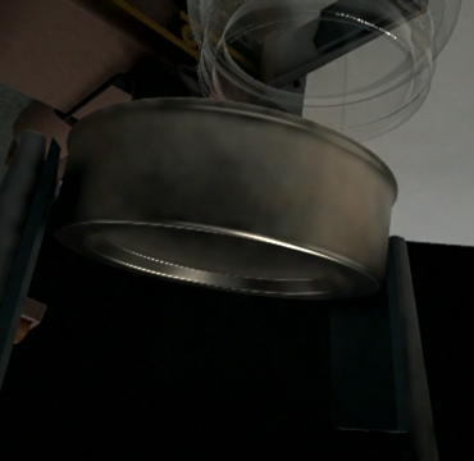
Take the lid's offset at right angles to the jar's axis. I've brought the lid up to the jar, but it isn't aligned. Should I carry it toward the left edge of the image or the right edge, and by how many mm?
The right edge, 16.4 mm
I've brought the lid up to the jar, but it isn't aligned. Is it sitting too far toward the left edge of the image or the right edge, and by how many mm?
The left edge, 16.4 mm
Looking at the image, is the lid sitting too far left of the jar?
Yes
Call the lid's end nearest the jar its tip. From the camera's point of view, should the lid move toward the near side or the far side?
Toward the far side.
